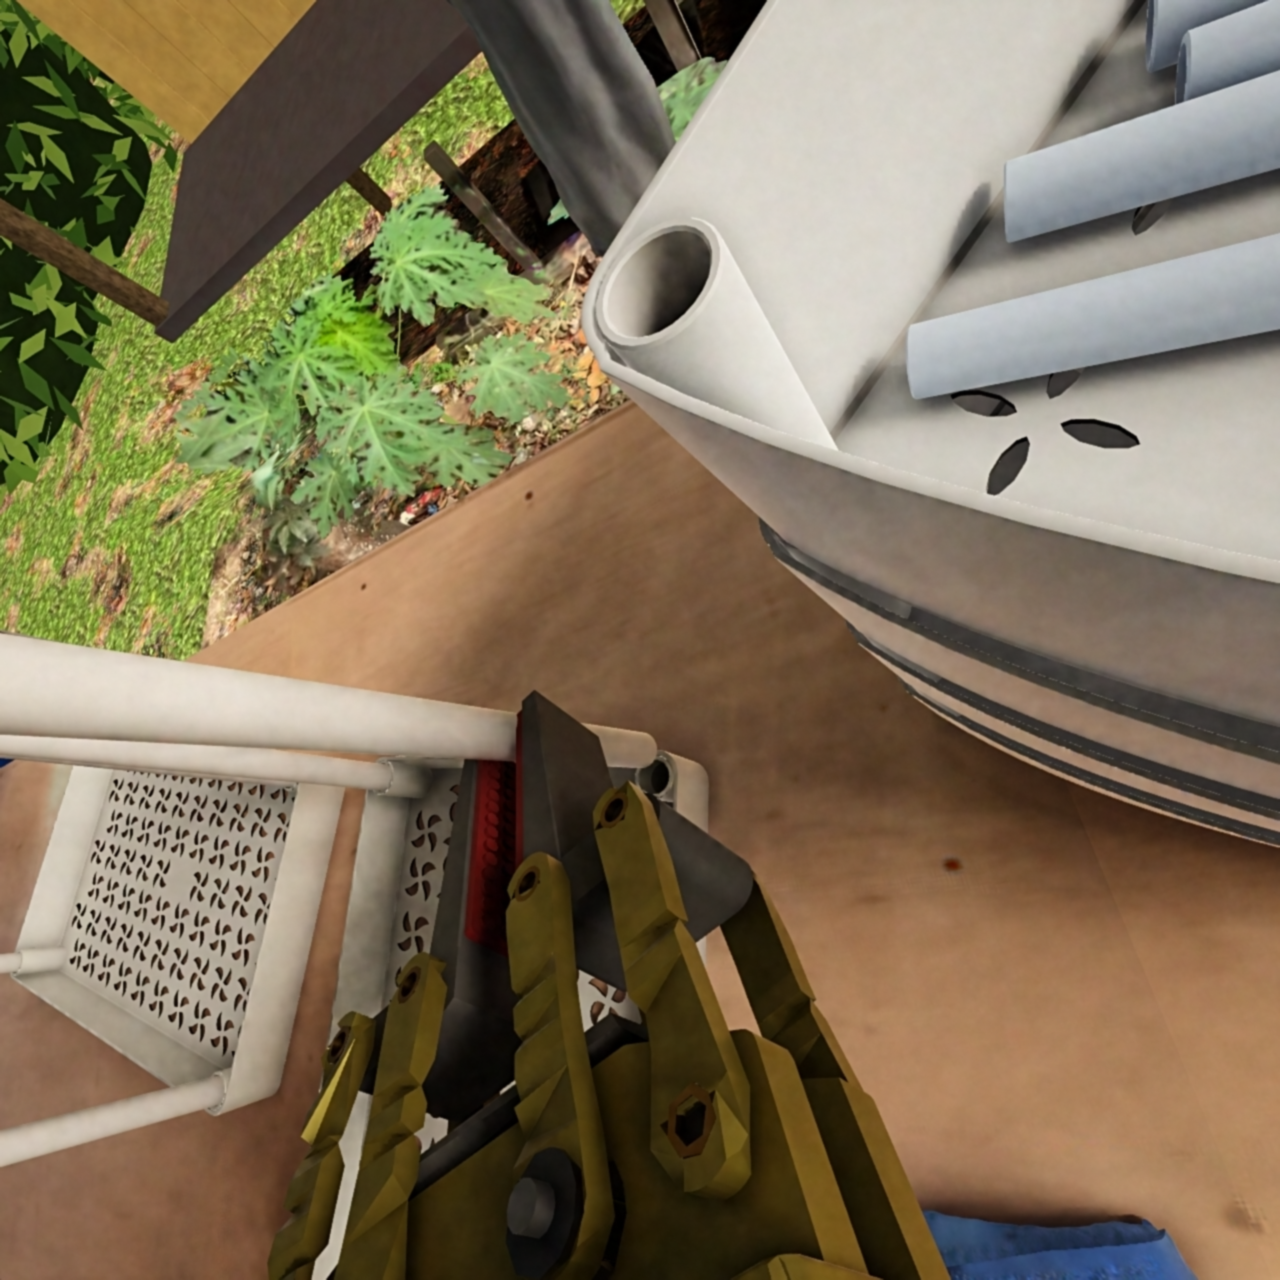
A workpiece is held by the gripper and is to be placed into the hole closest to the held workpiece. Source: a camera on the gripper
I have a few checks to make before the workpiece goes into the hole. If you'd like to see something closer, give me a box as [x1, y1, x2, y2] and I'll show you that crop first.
[580, 690, 730, 840]
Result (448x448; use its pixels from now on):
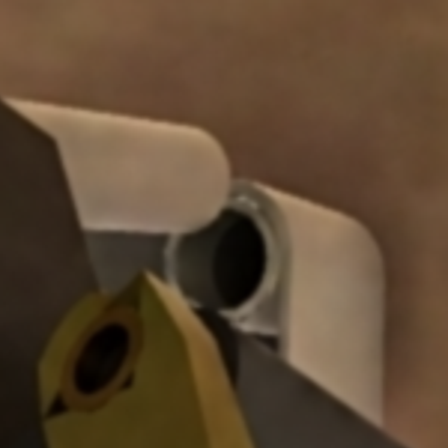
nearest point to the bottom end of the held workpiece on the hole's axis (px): x=160, y=247
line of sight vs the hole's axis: 30 deg
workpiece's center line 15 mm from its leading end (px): x=121, y=173
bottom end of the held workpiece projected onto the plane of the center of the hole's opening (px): x=242, y=194
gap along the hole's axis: 14 mm
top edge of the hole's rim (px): x=230, y=208
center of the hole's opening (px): x=219, y=258
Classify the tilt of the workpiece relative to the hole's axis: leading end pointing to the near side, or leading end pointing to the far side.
far side
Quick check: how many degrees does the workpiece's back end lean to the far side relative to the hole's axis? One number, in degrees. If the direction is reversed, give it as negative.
-5
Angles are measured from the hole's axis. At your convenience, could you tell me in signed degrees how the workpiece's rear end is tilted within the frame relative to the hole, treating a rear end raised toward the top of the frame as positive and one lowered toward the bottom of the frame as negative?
-4°
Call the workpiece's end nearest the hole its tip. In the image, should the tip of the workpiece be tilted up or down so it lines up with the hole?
down
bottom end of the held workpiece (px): x=184, y=179
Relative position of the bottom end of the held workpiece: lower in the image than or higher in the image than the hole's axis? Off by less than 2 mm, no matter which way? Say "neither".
higher
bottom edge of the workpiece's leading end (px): x=174, y=232
